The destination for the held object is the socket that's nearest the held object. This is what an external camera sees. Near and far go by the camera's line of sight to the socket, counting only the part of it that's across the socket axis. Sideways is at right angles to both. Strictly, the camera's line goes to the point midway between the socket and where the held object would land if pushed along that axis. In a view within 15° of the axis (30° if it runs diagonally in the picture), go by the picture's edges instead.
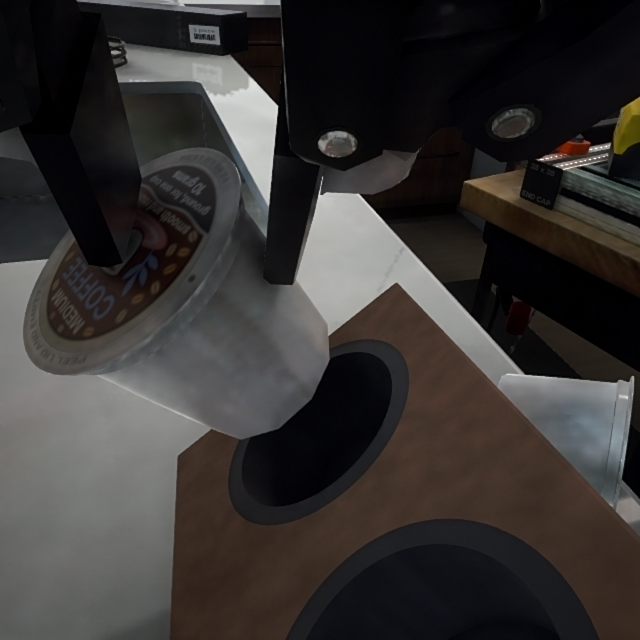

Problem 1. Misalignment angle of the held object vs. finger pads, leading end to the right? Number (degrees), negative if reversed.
37
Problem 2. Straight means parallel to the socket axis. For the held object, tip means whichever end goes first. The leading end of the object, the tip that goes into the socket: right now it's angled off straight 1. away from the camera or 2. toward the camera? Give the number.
1
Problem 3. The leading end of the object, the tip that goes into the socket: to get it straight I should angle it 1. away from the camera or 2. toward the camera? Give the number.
2
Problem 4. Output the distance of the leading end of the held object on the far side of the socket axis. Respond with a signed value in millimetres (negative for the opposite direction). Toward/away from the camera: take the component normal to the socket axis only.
4.2
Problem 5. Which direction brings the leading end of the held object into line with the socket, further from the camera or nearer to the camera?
Nearer
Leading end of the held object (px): [263, 366]
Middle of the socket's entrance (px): [313, 422]
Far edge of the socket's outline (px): [282, 391]
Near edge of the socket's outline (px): [354, 464]
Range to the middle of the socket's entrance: 14.2 cm
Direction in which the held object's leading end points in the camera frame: [0.48, 0.52, 0.71]
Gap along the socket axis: 18.2 mm
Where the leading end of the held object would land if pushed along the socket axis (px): [309, 412]
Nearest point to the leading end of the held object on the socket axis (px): [265, 375]
